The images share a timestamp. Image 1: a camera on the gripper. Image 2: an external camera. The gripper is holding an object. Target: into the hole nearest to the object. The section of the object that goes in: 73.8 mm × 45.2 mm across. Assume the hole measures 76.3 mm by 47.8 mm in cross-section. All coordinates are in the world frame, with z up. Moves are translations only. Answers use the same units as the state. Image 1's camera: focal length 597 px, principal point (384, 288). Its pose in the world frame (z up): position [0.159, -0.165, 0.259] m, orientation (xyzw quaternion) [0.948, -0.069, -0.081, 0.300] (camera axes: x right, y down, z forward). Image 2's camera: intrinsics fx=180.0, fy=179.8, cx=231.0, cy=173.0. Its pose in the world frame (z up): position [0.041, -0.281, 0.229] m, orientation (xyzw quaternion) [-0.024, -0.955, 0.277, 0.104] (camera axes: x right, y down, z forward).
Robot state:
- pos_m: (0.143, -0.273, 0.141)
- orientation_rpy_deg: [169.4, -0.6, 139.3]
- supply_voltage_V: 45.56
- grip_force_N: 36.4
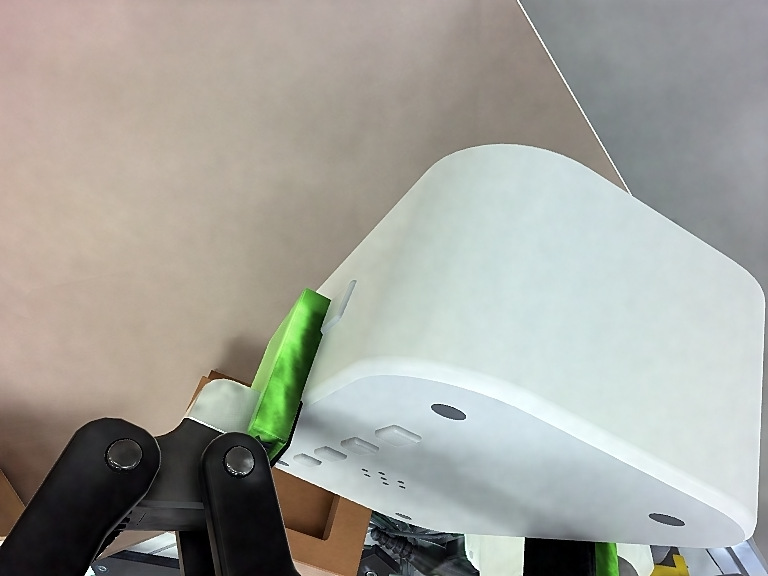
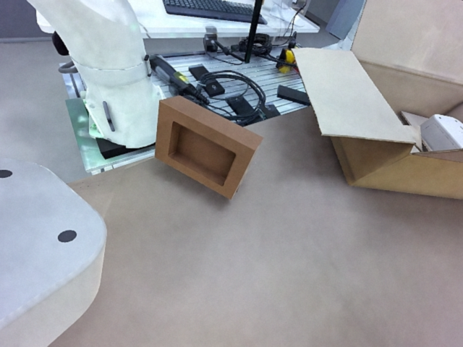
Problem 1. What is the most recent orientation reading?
[169.4, -0.6, 139.3]
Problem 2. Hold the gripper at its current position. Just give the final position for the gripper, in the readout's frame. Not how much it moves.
(0.143, -0.273, 0.141)
